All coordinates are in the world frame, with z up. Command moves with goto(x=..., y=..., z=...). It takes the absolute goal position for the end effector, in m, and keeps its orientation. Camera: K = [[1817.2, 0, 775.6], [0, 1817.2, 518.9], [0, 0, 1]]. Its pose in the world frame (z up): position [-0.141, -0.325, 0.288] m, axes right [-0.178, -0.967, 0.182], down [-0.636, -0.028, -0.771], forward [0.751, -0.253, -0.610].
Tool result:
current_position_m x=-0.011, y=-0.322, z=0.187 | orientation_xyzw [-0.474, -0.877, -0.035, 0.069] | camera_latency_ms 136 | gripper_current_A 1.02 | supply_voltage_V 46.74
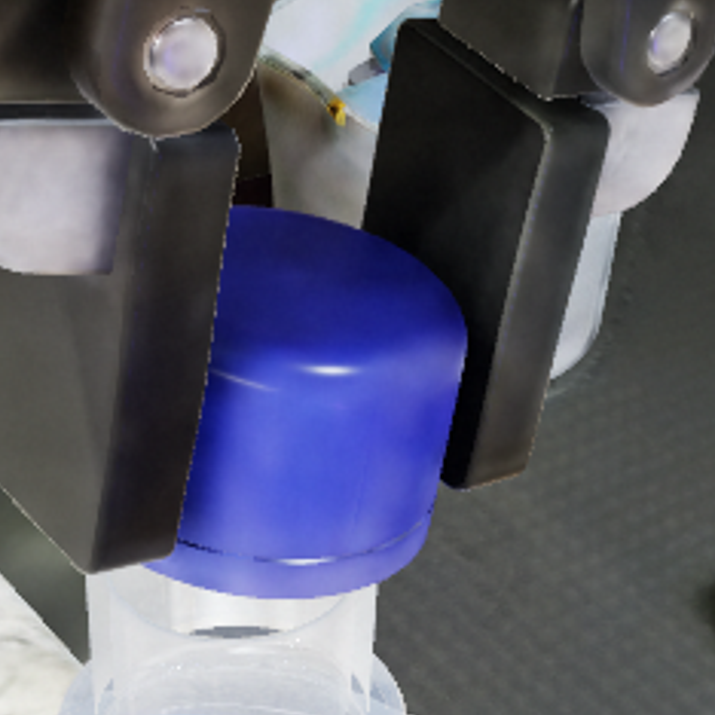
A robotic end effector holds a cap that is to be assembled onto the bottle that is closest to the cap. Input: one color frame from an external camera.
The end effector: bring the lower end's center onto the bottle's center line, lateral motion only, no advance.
goto(x=-0.012, y=-0.320, z=0.187)
